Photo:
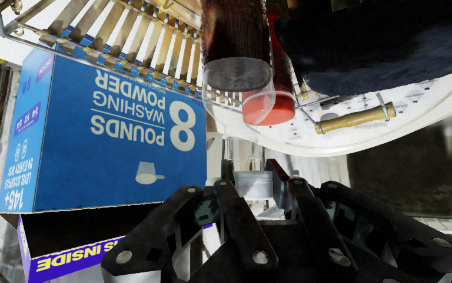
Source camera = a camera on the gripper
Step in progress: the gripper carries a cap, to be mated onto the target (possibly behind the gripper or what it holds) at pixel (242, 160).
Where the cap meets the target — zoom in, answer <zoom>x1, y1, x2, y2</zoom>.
<zoom>200, 120, 300, 220</zoom>
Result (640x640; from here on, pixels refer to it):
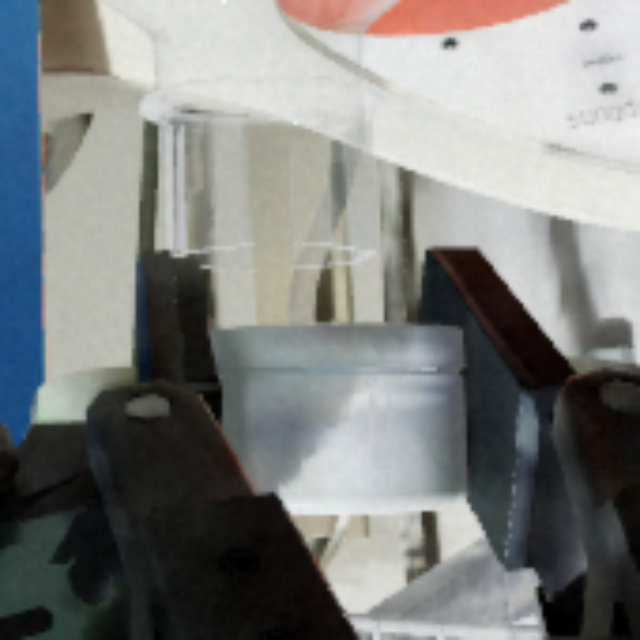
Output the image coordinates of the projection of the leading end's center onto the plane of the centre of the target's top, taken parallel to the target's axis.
(323, 248)
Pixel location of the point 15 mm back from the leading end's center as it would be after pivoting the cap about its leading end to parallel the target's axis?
(332, 464)
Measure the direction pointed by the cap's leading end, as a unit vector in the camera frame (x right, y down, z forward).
[-0.01, -0.98, 0.20]
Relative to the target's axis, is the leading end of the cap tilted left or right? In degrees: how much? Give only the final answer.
right, 1°
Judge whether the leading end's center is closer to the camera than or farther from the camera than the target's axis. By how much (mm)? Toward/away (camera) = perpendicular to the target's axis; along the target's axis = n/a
Unclear from this view: somewhere between 17 mm closer and 2 mm closer. I'd look again from closer, or from another side.
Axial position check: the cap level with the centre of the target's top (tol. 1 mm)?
no
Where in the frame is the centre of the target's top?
(269, 258)
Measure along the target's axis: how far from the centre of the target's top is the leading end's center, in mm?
10 mm
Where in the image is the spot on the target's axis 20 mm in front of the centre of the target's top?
(275, 424)
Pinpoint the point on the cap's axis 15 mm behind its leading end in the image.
(331, 464)
